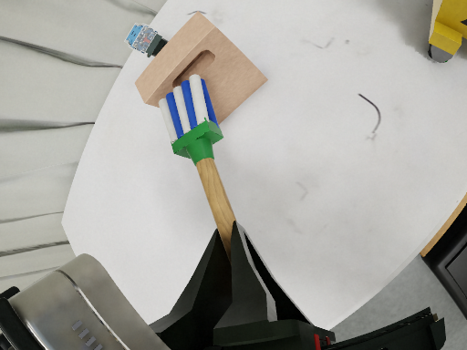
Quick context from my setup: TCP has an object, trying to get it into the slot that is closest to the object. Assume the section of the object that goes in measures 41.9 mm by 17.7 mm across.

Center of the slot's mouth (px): (193, 70)
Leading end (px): (180, 91)
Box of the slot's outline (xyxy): [172, 50, 214, 90]
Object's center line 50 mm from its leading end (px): (197, 141)
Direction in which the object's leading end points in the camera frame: [-0.35, -0.88, 0.31]
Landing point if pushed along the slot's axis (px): (175, 83)
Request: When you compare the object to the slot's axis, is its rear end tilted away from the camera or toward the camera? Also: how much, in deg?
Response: Toward, 3 degrees
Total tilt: 11 degrees
